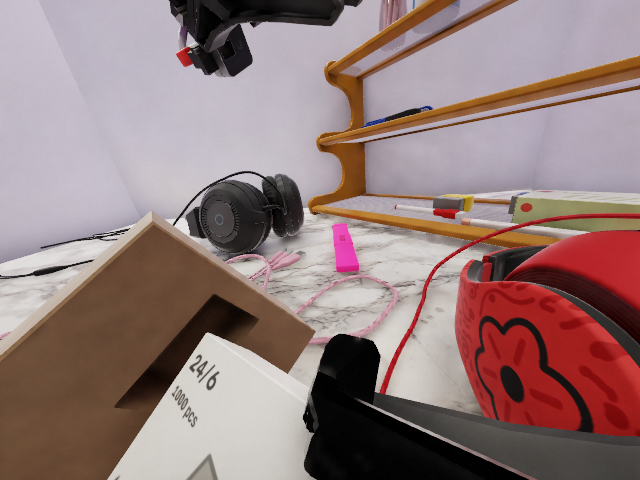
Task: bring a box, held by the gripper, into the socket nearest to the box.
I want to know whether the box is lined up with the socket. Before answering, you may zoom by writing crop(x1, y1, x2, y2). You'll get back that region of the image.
crop(20, 170, 330, 480)
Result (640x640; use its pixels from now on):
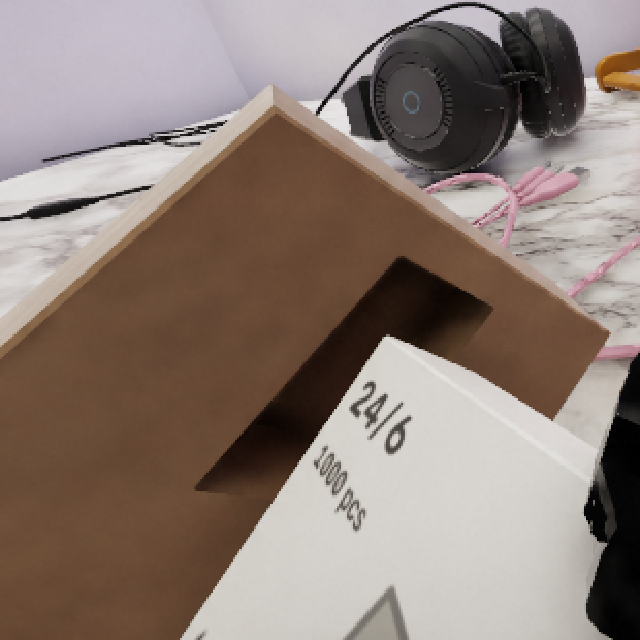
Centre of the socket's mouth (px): (369, 383)
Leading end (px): (353, 488)
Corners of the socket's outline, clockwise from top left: (400, 254), (494, 308), (340, 507), (191, 490)
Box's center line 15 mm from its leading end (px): (412, 573)
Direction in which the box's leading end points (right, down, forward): [-0.77, 0.00, 0.64]
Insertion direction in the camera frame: [-0.63, -0.21, 0.75]
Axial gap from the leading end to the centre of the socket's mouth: 0.0151 m
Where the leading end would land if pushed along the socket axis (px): (337, 401)
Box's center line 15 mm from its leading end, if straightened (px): (379, 628)

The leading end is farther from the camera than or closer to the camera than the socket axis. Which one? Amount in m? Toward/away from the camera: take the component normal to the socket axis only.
0.0004 m farther

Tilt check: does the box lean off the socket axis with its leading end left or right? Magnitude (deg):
12° left

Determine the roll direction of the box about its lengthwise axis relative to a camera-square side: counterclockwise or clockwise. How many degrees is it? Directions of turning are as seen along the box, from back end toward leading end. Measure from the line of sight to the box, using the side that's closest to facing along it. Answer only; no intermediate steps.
27° counterclockwise

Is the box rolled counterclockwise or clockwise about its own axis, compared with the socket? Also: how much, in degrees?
1° clockwise

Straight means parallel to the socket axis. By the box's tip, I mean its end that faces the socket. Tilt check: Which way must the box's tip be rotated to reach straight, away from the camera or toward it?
The tip must be rotated 10° toward the camera.

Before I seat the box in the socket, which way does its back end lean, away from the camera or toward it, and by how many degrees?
Toward the camera, by 10 degrees.
